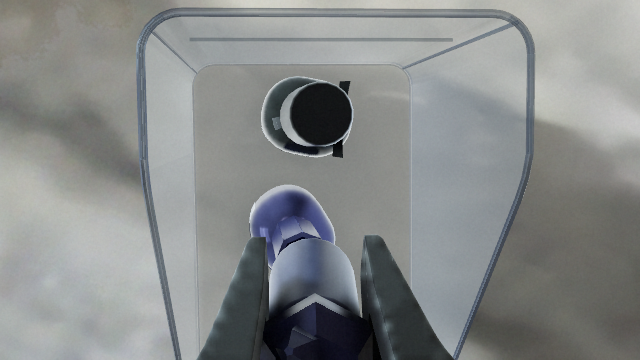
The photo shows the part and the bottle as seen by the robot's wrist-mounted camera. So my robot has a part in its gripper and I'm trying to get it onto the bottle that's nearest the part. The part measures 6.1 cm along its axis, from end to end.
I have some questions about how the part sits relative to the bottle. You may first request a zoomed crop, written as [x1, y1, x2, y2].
[170, 140, 390, 360]
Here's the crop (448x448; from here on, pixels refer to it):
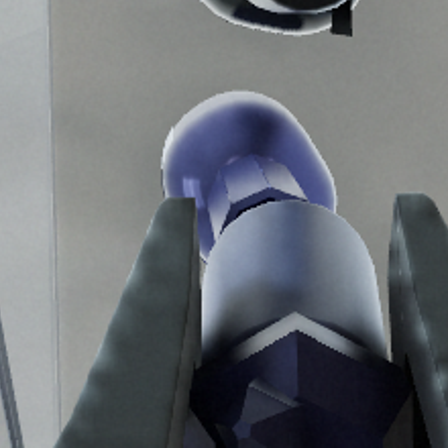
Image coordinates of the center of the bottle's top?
(271, 241)
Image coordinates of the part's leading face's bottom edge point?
(289, 362)
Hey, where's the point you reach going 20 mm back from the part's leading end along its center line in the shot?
(292, 338)
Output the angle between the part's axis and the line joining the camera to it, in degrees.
18
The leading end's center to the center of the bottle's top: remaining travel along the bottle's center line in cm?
Hard to tell when looking along the axis: probably 2.60 to 4.70 cm. A look from the side would settle it.
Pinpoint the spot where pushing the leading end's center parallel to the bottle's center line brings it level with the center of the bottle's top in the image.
(269, 229)
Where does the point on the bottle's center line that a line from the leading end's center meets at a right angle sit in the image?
(290, 295)
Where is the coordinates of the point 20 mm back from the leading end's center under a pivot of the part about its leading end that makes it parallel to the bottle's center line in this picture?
(304, 321)
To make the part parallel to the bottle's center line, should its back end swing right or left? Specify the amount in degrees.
4 degrees right
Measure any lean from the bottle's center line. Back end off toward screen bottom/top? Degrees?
Toward screen bottom, 5°
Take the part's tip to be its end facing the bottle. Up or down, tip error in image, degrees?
Up 5°
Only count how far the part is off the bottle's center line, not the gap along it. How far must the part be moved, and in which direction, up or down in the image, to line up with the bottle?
1.8 mm down
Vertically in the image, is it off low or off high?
High
